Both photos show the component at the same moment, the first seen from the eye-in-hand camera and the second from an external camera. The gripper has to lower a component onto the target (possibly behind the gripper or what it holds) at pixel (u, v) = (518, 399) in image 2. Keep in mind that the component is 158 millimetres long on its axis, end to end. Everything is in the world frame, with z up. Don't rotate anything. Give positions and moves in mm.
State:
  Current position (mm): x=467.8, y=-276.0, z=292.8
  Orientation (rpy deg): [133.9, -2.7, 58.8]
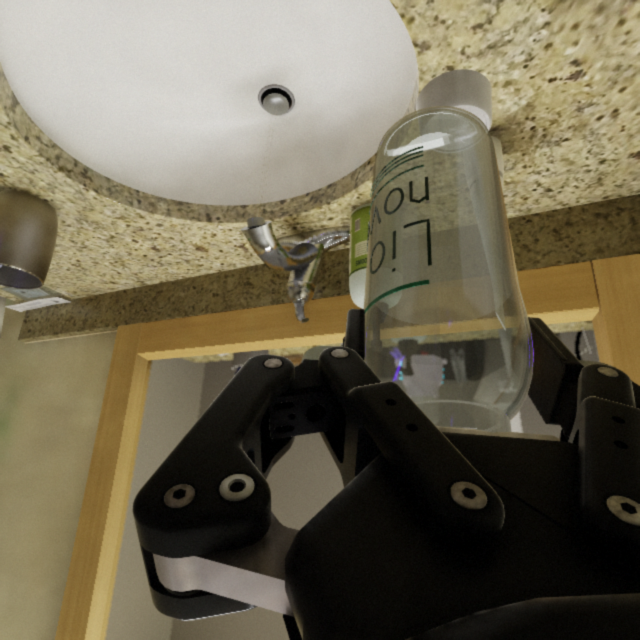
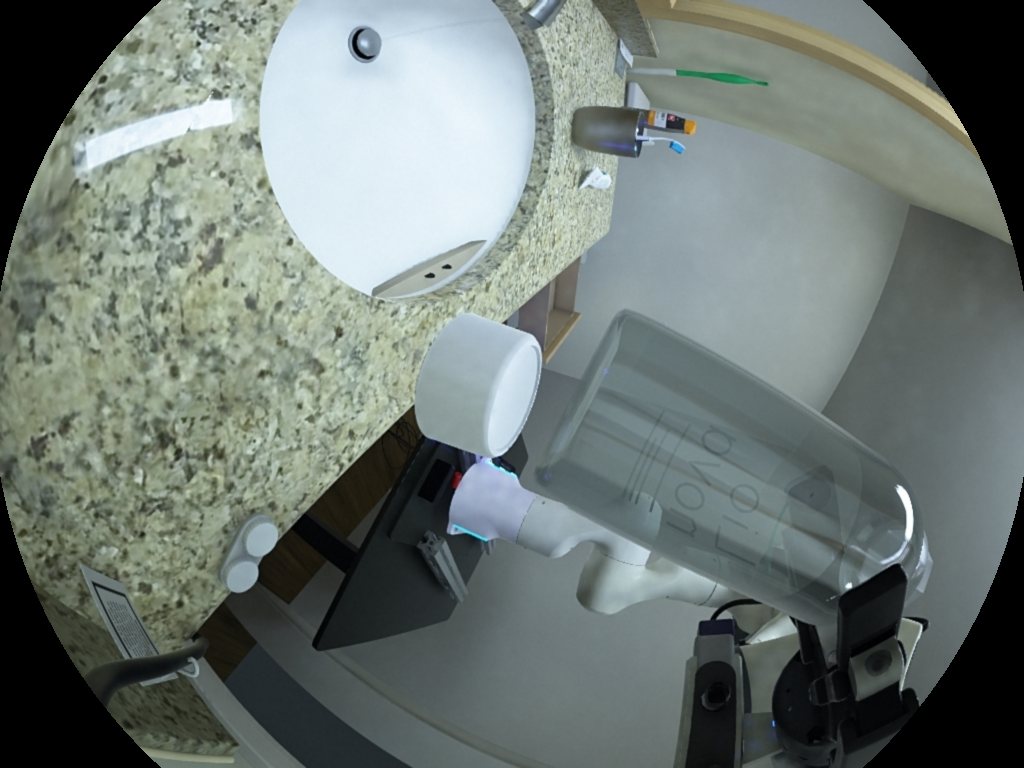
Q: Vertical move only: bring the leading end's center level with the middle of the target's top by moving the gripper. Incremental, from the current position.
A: x=0.0, y=0.0, z=-12.8
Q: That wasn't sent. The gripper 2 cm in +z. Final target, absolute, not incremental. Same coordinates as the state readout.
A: x=467.8, y=-276.0, z=312.8
